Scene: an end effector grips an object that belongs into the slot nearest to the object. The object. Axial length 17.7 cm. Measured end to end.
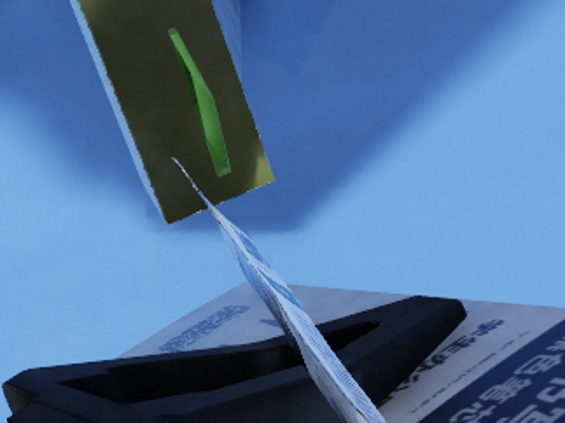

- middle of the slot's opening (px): x=203, y=101
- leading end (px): x=209, y=207
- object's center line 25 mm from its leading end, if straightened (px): x=241, y=255
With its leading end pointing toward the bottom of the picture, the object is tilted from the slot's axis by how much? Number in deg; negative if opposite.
3
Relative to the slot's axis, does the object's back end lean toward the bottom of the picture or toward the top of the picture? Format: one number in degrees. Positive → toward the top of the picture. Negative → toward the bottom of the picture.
3
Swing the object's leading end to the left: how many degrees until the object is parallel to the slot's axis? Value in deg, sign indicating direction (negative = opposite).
1
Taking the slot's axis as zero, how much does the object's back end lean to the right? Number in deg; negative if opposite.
-1
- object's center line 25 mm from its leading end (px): x=238, y=248
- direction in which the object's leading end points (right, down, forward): [-0.24, -0.30, 0.92]
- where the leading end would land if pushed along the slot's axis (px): x=203, y=198
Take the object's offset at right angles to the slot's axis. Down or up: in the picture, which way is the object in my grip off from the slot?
down
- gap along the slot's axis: 5.1 mm
